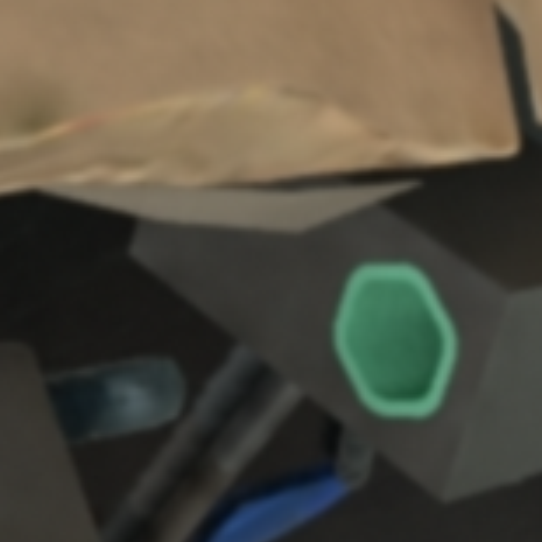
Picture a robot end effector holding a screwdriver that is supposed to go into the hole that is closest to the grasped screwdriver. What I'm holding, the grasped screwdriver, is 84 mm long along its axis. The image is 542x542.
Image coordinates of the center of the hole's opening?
[393, 339]

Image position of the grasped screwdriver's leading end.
[169, 387]

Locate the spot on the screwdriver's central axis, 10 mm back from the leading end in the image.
[75, 406]

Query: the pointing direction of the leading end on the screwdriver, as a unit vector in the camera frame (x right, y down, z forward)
[0.58, 0.10, 0.81]

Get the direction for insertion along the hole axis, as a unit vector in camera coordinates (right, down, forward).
[0.66, 0.06, 0.75]

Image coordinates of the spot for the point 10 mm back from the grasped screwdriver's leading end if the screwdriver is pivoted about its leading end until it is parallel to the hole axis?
[64, 410]

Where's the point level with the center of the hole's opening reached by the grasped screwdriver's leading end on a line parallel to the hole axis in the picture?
[400, 336]

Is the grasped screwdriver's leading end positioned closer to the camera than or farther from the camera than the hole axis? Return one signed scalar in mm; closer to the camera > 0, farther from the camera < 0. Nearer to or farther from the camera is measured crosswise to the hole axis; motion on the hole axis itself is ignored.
0.8

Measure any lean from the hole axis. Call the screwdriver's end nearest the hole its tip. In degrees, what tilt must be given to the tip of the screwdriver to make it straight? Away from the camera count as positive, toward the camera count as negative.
-6°
